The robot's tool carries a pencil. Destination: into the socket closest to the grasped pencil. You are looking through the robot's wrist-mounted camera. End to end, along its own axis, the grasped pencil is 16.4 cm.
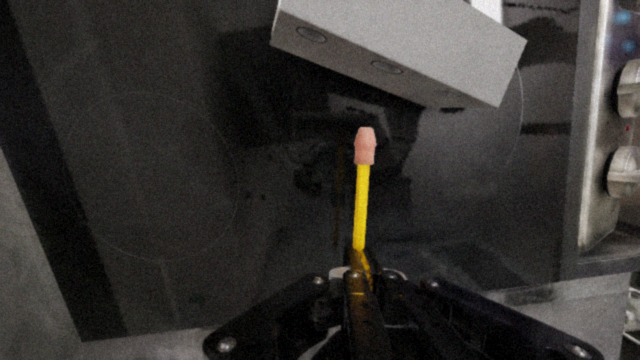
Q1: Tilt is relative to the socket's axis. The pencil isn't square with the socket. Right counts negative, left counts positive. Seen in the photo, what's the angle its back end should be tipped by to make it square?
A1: 14.8°
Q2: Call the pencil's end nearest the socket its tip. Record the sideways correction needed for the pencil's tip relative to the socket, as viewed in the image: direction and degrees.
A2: Right, 14.8°
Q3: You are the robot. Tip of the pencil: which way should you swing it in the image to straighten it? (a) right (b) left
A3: a
